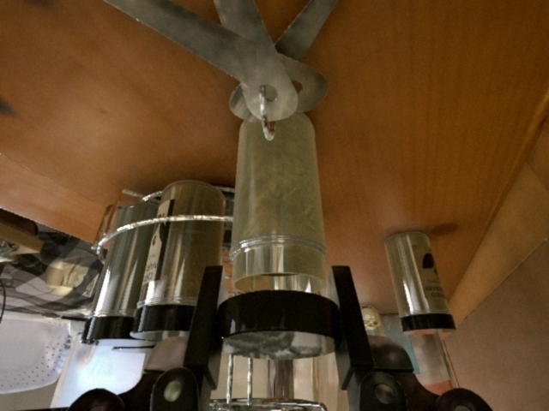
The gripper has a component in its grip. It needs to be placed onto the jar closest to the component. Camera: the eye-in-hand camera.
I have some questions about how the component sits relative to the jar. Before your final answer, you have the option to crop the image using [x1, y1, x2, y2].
[150, 181, 380, 411]
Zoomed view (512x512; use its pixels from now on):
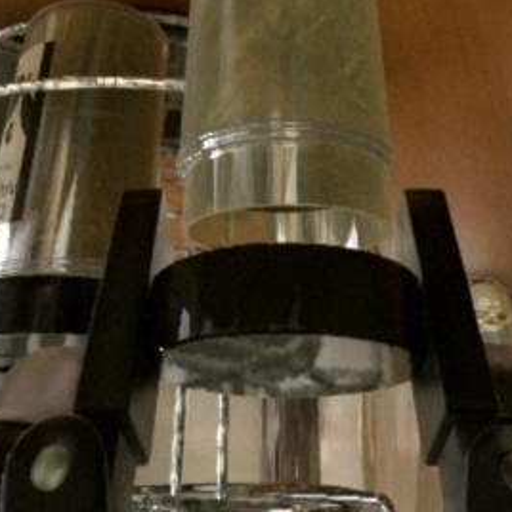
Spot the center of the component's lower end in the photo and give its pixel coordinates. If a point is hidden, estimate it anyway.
(285, 292)
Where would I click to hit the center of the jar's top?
(286, 234)
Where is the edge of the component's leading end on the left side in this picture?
(152, 292)
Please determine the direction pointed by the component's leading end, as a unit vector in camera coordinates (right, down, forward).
[0.00, -0.79, 0.62]
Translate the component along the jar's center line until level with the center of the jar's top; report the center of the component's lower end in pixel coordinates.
(284, 220)
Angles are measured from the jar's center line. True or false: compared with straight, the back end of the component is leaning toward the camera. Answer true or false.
true
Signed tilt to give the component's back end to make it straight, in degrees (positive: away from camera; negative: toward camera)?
+8°
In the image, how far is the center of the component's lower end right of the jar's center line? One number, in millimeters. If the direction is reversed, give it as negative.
0
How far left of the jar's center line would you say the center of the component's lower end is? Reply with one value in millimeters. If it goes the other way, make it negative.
0
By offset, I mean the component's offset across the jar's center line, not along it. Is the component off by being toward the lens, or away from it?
Toward the lens, 10 mm.
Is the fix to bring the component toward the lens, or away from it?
Away from the lens, 10 mm.
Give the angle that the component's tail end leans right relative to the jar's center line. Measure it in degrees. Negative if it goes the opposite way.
0
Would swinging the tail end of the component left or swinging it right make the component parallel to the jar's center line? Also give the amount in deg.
0 degrees
